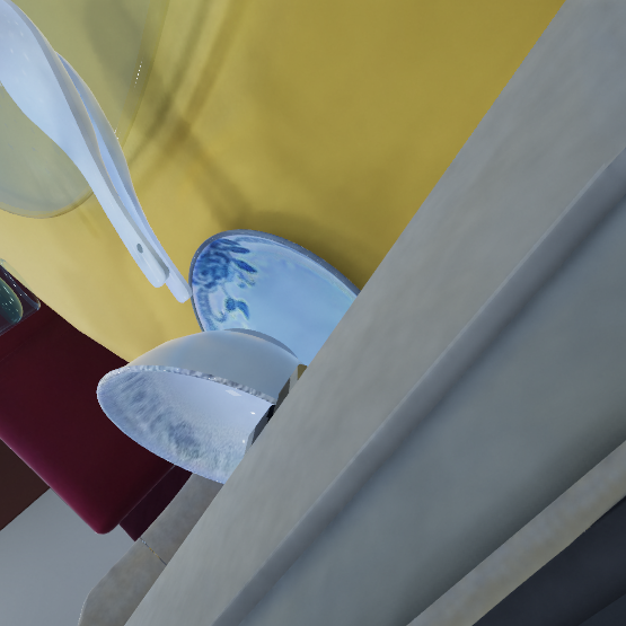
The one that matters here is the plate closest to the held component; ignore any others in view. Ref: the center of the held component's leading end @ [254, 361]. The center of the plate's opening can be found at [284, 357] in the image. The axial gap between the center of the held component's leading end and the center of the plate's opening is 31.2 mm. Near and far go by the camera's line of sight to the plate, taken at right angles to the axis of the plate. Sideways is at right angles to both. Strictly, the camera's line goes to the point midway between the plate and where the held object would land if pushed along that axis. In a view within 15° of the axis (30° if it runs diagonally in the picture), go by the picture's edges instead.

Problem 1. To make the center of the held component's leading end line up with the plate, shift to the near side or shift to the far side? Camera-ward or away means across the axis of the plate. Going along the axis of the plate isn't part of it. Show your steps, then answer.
Leading end at [254, 361], plate at [284, 357]
Gap along the axis ≈ 31.2 mm
Pushed straight in, it lands at [290, 325]
Its miss has a component of 26.8 px to the near side
Scale that way ≈ 0.92 px/mm
Offset = 26.8 / 0.92 = 29.1 mm
Answer: far side
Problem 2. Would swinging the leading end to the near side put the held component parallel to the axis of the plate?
yes
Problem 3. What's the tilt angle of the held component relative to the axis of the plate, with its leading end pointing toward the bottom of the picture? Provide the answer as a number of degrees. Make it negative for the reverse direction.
-21
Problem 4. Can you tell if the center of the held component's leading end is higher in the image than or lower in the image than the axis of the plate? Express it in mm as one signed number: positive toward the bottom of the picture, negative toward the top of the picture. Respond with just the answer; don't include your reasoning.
-10.5
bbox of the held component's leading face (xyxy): [208, 328, 302, 388]
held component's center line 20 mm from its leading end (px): [241, 393]
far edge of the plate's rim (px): [247, 392]
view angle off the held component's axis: 57 deg
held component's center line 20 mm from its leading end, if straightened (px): [227, 386]
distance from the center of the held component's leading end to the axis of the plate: 31.0 mm
